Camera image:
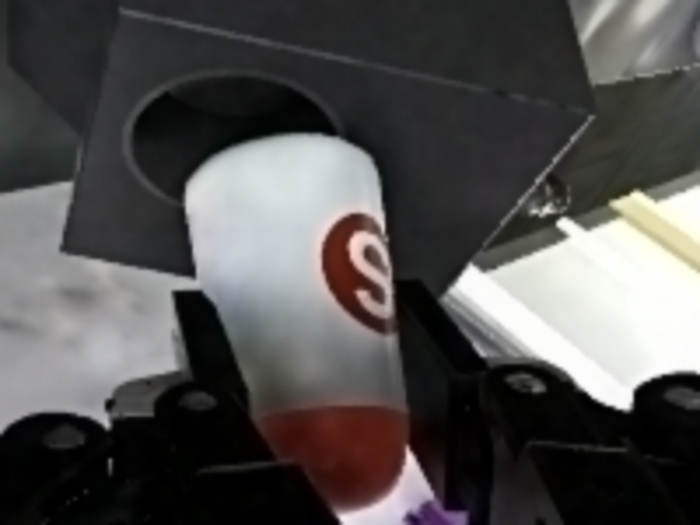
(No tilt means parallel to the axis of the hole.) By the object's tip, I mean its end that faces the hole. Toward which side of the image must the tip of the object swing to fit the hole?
Right
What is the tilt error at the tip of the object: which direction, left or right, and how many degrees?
Left, 8°
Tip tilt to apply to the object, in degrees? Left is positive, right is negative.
-8°
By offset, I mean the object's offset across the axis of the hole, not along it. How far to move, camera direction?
2 mm away from the camera.
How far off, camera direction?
2 mm too close to the camera.
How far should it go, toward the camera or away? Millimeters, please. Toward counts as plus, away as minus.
-2 mm
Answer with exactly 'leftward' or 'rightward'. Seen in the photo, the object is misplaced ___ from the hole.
rightward
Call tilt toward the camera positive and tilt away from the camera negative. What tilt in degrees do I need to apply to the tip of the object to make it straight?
-13°
